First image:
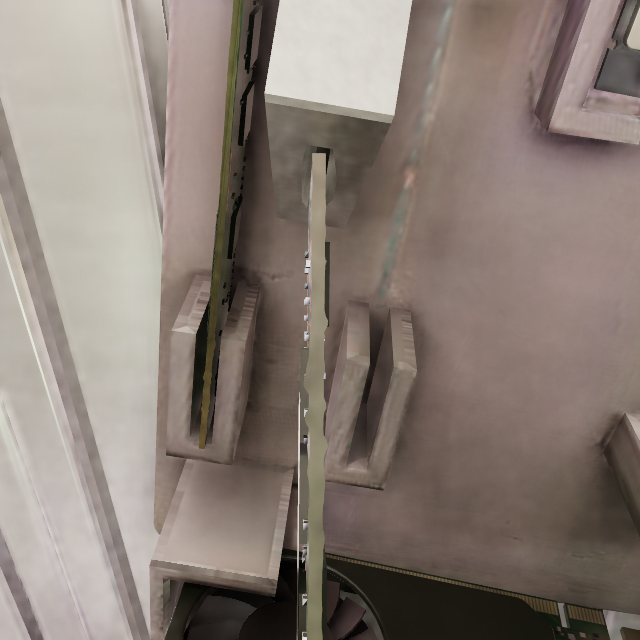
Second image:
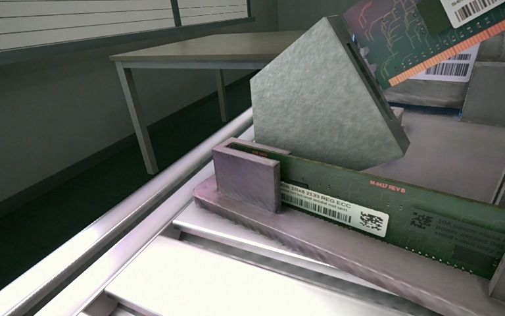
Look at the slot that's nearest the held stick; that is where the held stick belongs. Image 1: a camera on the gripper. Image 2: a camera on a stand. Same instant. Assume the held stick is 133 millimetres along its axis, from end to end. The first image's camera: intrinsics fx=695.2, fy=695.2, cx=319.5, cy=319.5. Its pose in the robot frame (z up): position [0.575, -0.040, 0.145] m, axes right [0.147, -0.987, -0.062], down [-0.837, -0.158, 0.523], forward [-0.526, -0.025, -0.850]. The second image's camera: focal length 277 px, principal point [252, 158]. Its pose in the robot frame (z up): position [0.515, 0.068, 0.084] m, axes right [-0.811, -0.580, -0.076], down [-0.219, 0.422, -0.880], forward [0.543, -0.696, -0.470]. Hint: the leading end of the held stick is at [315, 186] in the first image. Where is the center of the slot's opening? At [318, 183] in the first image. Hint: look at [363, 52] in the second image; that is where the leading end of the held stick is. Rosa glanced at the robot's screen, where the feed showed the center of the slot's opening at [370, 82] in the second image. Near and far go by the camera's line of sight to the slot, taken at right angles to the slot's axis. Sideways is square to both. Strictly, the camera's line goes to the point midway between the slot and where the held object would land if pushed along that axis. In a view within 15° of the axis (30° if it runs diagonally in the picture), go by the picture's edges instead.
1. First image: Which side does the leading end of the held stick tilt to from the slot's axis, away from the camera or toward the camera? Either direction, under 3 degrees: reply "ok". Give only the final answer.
ok

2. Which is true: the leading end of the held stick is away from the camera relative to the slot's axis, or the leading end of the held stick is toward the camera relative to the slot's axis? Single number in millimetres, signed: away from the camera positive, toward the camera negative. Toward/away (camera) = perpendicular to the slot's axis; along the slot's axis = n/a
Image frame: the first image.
-10.3

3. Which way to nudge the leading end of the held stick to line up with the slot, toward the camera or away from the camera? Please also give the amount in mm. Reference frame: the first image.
away, 10.3 mm

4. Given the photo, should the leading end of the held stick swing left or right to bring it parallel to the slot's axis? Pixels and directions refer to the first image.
right

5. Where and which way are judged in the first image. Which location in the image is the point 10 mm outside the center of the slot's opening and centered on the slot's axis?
[306, 258]

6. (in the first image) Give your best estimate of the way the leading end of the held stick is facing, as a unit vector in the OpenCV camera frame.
[0.01, -1.00, 0.02]

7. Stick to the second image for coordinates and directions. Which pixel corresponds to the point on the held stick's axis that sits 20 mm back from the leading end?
[424, 15]

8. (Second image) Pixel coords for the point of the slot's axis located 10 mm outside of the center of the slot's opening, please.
[397, 66]

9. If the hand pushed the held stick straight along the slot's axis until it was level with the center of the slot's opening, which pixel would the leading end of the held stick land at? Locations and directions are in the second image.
[356, 57]

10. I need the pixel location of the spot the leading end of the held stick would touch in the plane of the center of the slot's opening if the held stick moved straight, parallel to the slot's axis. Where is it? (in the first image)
[319, 162]
